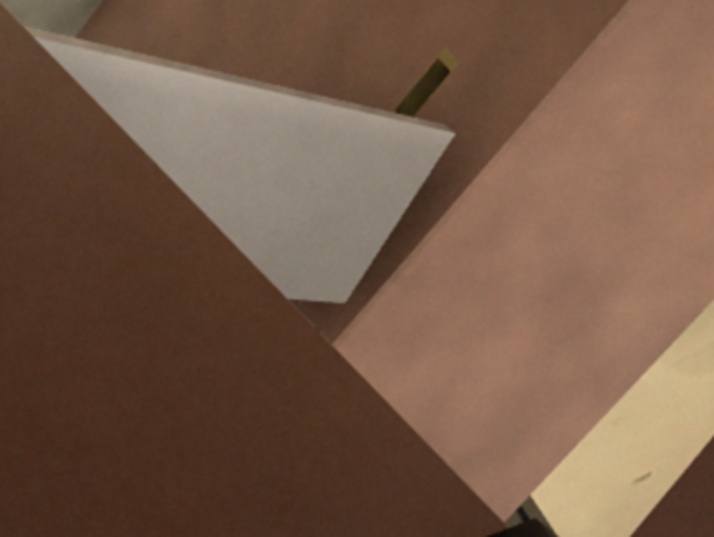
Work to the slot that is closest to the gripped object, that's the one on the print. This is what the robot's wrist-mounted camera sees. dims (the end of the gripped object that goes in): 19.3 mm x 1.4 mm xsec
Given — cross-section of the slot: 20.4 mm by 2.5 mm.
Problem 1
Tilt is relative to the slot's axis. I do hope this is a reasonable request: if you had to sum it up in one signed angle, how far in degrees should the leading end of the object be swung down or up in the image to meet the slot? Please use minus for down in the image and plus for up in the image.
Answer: -7°
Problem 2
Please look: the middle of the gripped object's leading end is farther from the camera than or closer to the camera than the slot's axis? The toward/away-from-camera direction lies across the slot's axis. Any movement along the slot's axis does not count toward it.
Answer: Closer
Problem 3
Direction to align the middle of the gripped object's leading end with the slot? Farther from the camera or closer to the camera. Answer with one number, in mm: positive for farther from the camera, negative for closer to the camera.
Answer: 13.2
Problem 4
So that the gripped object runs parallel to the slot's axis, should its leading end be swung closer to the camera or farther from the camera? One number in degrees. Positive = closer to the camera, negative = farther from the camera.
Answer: 12
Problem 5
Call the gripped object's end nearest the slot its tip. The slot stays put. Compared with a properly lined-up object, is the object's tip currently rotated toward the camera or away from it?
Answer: The tip is rotated 12° away from the camera.
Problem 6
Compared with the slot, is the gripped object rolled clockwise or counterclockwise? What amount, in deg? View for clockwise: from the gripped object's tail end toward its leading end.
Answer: Counterclockwise, 6°
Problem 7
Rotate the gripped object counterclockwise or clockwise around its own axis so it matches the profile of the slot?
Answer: Clockwise
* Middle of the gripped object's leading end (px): (396, 215)
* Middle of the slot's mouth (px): (378, 143)
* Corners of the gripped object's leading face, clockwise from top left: (447, 126), (458, 135), (346, 302), (336, 292)
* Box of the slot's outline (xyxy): [309, 57, 450, 228]
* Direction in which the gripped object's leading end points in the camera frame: [0.65, 0.21, 0.73]
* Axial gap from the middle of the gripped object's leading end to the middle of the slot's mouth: 7.0 mm
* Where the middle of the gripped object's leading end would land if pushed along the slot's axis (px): (448, 238)
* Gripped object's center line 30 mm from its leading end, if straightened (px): (138, 104)
